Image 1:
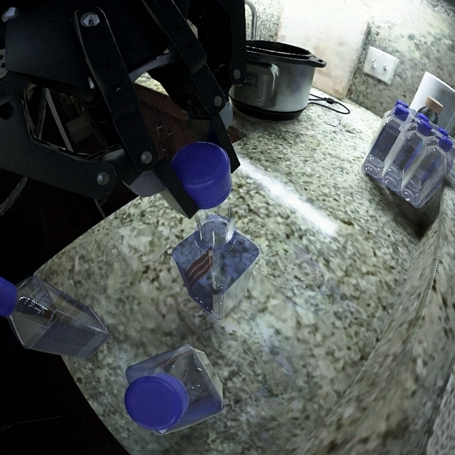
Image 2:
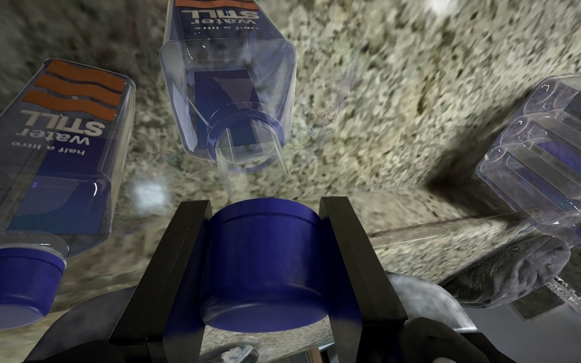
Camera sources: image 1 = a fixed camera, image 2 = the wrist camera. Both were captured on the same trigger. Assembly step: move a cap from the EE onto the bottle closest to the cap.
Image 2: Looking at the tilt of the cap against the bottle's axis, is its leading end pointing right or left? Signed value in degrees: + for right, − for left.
13
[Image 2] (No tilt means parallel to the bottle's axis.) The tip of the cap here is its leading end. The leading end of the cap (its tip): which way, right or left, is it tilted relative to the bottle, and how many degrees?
Right, 13°
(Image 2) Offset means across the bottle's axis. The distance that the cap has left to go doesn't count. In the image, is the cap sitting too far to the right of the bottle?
No
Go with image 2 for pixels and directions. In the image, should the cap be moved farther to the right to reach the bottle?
Yes
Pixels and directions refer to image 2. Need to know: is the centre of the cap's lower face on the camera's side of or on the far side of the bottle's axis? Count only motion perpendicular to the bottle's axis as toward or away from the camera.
Camera's side
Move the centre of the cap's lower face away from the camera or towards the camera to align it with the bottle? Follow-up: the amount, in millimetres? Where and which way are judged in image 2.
6.0 mm away
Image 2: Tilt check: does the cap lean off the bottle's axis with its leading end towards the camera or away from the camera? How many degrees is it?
2 degrees towards
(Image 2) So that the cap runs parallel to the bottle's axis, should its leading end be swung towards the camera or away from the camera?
Away
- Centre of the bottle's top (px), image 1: (215, 214)
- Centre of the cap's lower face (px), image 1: (204, 185)
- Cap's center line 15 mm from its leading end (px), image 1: (200, 169)
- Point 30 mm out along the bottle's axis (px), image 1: (214, 182)
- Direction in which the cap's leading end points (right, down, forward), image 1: [0.06, 0.38, 0.92]
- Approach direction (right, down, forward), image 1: [-0.03, 0.55, 0.83]
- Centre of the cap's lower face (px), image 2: (266, 232)
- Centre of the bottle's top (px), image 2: (257, 180)
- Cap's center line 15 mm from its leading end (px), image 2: (266, 286)
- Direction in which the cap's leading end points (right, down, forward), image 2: [-0.07, -0.76, 0.65]
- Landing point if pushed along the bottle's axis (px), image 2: (249, 169)
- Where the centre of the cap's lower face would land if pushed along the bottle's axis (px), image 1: (206, 212)
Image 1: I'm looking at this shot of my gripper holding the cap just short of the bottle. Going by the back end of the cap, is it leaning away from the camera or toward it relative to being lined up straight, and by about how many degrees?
Toward the camera, 11°
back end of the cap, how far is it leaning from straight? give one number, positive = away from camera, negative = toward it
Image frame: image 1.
-11°
